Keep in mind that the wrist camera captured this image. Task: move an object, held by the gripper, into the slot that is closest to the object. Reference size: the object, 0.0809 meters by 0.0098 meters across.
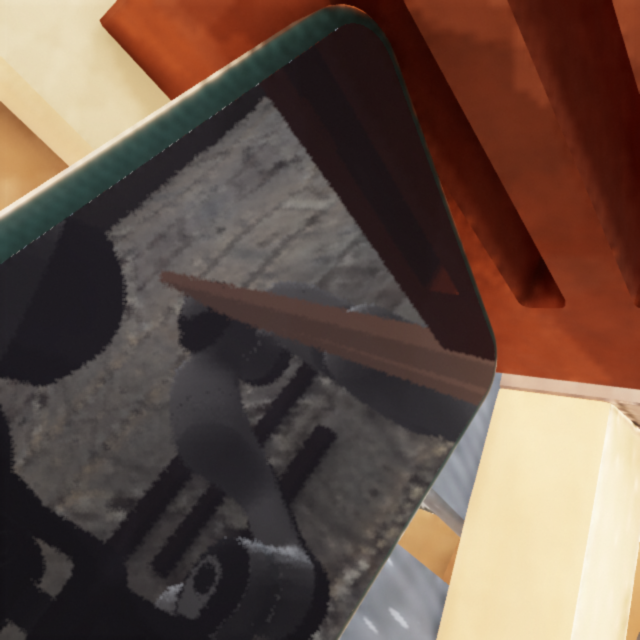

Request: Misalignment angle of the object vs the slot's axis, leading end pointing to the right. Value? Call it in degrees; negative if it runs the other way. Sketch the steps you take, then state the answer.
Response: Leading end at (435, 215)
50 mm back along its center line: (268, 408)
If it were straight, that would be at (318, 453)
The difference has a component of 61.4 px to the left
At about 6.6 px/mm, that's 61.4 / 6.6 = 9.3 mm
Its tail end leans asin(9.3 / 50) = 11° that way, so its leading end points to the right
Answer: 11
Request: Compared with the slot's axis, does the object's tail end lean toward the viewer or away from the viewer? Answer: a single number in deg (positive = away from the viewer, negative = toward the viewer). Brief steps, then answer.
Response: If it were straight, the object would be seen about 53° from end-on
It's seen about 46° from end-on
Its tail end leans 53 - 46 = 7° toward the viewer, so its leading end points away from the viewer
Answer: -7
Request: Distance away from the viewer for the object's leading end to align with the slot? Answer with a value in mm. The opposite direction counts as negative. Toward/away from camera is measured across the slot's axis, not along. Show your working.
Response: Leading end at (435, 215), slot at (469, 178)
Gap along the axis ≈ 7.2 mm
Pushed straight in, it lands at (448, 188)
Its miss has a component of 16.6 px away from the viewer
Scale that way ≈ 3.62 px/mm
Offset = 16.6 / 3.62 = 4.6 mm
Answer: -4.6
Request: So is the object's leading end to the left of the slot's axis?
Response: Yes
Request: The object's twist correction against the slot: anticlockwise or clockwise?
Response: The twist correction is anticlockwise.
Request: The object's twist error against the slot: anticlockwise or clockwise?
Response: The twist error is clockwise.
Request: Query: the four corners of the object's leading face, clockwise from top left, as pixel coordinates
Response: (344, 35), (388, 17), (503, 348), (465, 342)
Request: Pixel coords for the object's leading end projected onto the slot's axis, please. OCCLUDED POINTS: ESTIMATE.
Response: (455, 207)
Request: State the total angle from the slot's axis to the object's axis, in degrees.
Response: 13°
